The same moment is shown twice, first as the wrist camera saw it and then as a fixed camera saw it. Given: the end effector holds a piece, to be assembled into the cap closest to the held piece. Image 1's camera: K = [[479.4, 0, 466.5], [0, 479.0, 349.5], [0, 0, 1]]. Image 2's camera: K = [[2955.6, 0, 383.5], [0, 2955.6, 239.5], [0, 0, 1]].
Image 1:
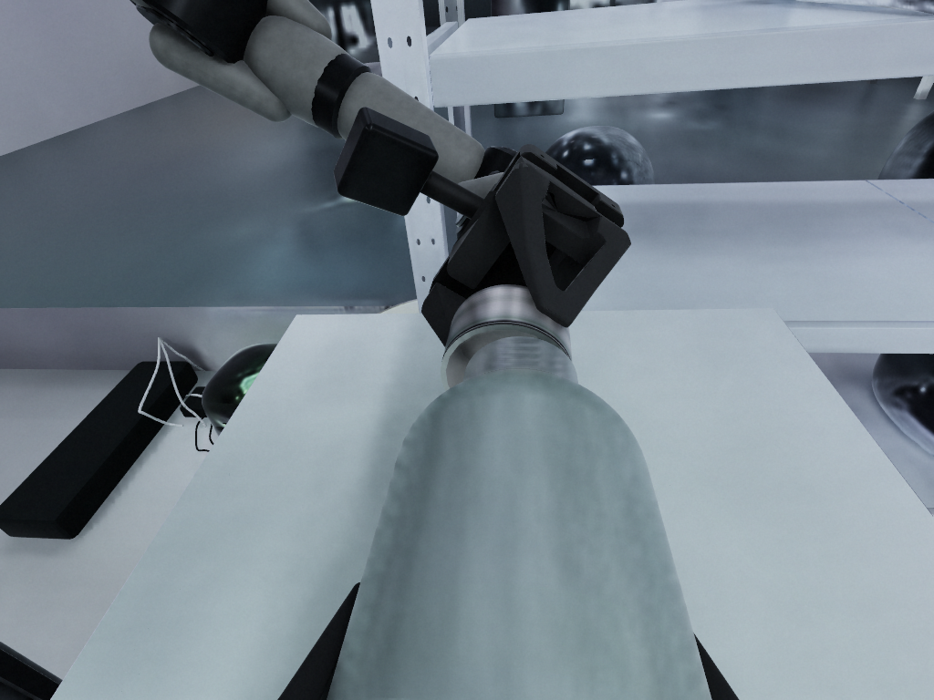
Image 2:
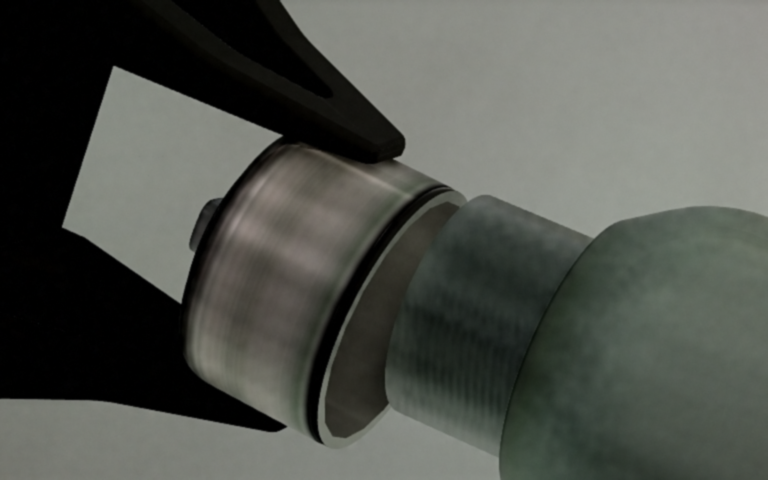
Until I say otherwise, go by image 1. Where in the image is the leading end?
(519, 384)

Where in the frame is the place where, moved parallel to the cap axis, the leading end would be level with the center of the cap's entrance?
(520, 371)

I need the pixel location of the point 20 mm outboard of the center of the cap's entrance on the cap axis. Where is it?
(502, 415)

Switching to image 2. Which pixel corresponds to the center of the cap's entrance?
(395, 320)

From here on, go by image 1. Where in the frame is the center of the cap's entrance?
(505, 378)

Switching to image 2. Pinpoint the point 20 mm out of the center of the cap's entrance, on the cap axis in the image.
(491, 369)

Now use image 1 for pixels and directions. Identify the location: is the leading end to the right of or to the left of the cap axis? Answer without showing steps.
Right

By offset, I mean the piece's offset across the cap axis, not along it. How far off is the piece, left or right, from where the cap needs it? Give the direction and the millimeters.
5.4 mm right

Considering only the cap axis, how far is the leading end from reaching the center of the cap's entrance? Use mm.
6.9 mm

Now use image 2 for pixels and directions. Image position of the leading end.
(446, 304)

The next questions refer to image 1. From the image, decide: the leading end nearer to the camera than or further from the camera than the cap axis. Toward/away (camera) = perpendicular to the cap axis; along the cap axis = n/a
Nearer

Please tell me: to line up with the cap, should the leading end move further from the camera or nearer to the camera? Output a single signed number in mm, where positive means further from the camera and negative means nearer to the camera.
3.8

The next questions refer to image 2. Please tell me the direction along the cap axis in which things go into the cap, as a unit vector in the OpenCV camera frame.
[-0.84, -0.43, 0.32]

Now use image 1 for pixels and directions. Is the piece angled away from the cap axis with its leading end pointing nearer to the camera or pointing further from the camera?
Further

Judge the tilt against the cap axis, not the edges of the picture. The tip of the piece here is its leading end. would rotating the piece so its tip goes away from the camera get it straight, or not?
no

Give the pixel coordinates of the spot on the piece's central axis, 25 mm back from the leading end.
(519, 431)

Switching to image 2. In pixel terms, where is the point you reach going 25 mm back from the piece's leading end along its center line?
(569, 358)

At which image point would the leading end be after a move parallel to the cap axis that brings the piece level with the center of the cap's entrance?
(413, 287)

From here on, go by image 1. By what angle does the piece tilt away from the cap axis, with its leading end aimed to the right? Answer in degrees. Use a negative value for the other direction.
-1

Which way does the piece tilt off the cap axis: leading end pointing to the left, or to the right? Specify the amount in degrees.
Left, 1°

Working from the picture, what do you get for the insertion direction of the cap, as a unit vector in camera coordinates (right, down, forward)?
[0.12, -0.62, 0.78]

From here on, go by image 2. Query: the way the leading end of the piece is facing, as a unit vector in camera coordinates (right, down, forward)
[-0.85, -0.37, 0.37]
